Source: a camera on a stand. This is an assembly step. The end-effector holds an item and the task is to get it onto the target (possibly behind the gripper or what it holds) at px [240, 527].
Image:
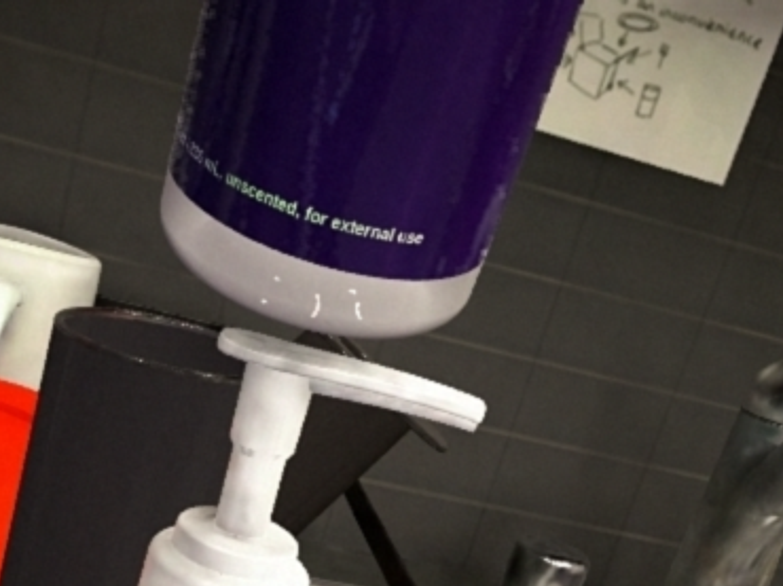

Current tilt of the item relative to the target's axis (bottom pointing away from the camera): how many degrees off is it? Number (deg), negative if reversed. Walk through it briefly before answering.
If it were straight, the item would be seen about 83° from end-on
It's seen about 66° from end-on
Its top leans 83 - 66 = 17° closer to the camera, so its bottom points farther from the camera
So: 17
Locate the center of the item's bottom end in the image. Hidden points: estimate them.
[310, 268]
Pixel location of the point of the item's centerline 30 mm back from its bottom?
[369, 69]
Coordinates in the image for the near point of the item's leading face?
[290, 334]
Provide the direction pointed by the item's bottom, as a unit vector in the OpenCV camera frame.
[-0.25, 0.78, 0.58]
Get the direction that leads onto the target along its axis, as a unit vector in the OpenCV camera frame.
[-0.26, 0.91, 0.31]
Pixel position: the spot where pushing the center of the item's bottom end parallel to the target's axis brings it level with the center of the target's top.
[239, 526]
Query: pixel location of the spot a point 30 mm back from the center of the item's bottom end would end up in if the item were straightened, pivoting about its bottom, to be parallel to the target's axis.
[366, 61]
